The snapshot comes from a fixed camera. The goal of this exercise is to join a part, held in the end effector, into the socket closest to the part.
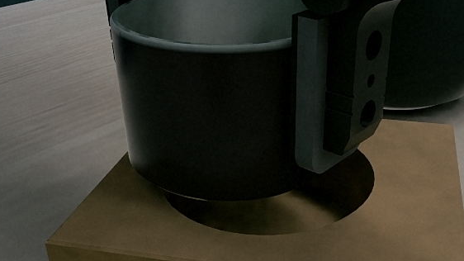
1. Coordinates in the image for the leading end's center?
[232, 152]
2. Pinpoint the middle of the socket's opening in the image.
[267, 170]
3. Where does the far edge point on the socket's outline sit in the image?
[263, 124]
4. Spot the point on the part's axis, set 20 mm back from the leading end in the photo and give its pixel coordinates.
[230, 86]
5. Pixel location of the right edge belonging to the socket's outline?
[373, 167]
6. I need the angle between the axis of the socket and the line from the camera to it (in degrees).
59
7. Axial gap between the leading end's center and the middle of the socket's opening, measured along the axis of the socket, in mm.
3 mm
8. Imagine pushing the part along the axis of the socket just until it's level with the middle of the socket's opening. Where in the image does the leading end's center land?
[232, 161]
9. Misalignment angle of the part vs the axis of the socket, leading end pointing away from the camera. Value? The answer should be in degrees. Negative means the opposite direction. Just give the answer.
-1
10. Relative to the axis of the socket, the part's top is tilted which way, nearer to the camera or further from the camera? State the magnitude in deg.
1° further
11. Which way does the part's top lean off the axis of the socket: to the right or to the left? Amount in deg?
1° right
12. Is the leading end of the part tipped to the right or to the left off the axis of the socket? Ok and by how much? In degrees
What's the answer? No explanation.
1° left
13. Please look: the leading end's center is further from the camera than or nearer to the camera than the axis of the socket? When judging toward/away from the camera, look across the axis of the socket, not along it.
further
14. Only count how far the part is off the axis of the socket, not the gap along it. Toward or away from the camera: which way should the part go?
Toward the camera
